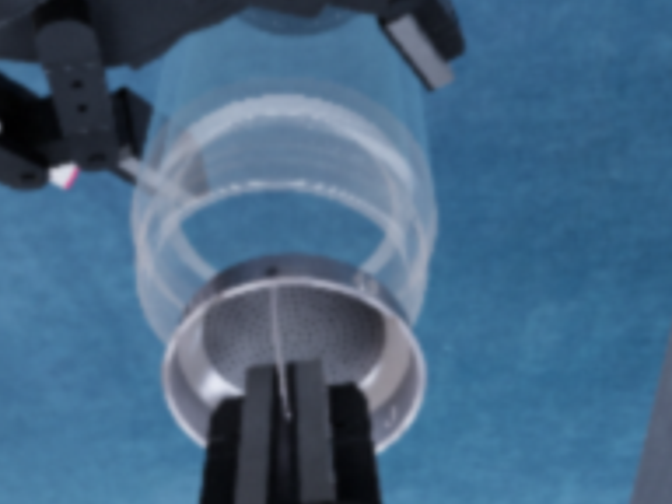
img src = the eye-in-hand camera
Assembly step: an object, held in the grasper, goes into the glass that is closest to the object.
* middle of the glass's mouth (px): [279, 295]
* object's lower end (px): [293, 337]
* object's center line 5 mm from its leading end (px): [293, 353]
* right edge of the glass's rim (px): [409, 301]
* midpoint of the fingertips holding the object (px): [294, 422]
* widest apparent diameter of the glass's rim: 259 px
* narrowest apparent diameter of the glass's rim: 188 px
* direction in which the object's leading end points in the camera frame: [0.06, -0.63, 0.78]
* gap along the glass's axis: 12.4 mm
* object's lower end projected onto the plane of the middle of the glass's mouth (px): [294, 296]
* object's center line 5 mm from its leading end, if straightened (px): [292, 355]
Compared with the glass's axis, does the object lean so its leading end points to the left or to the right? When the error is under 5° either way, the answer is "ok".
ok
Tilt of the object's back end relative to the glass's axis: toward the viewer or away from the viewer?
toward
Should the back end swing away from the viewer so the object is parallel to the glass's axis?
yes
